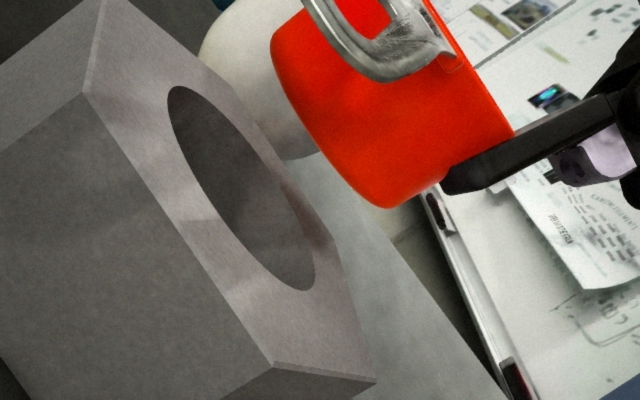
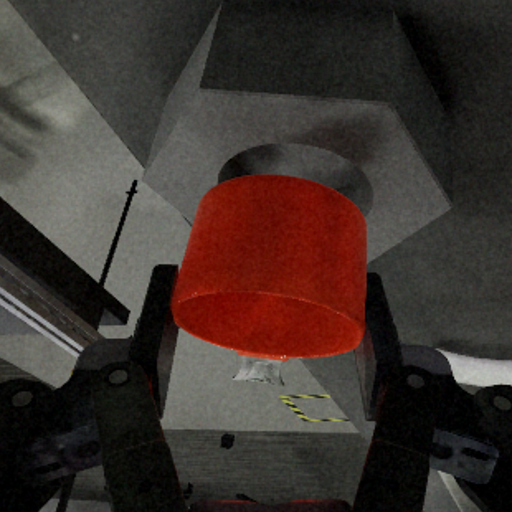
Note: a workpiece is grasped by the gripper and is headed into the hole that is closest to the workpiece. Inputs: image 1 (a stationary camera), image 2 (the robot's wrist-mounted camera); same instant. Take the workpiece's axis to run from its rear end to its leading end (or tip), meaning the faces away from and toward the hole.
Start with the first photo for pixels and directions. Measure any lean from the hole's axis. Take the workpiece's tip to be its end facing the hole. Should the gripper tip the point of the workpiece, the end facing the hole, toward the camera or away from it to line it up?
Toward the camera
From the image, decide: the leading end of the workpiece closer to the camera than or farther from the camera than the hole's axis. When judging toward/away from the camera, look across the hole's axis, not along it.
farther
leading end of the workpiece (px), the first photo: (329, 124)
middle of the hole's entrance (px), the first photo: (246, 186)
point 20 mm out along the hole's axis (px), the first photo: (319, 137)
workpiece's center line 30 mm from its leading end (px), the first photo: (434, 52)
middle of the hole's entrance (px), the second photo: (295, 194)
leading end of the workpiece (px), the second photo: (283, 216)
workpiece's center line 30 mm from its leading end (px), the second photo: (269, 310)
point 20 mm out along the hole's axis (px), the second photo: (288, 244)
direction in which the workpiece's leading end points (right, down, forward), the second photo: [0.11, -0.87, 0.49]
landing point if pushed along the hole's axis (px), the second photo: (290, 162)
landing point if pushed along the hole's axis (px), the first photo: (259, 171)
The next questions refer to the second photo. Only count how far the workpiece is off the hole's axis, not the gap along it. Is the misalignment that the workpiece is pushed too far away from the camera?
No
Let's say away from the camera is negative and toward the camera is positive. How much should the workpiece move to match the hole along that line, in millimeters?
-17 mm
